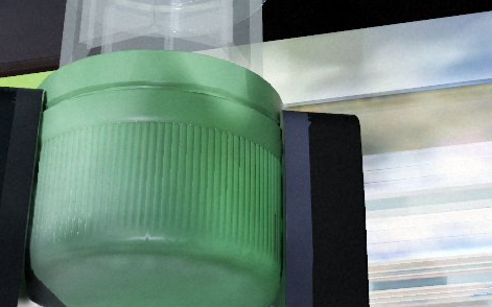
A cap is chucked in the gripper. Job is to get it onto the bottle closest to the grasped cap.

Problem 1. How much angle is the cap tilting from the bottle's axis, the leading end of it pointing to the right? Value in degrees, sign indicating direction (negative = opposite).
0

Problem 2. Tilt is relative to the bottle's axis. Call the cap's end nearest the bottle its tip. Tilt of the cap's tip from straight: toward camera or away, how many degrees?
Toward, 4°

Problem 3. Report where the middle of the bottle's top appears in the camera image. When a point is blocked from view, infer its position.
[160, 82]

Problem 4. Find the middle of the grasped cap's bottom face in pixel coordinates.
[158, 109]

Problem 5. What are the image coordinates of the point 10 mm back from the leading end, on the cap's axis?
[154, 203]

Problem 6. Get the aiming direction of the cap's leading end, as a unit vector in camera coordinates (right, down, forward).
[0.01, -0.85, 0.53]

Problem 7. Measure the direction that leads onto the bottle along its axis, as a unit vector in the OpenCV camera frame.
[0.01, -0.80, 0.60]

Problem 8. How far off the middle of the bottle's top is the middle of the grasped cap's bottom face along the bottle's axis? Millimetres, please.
3.0 mm

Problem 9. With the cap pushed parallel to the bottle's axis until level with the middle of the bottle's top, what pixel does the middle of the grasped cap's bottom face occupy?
[160, 84]

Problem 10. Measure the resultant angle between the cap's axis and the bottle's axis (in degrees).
4°
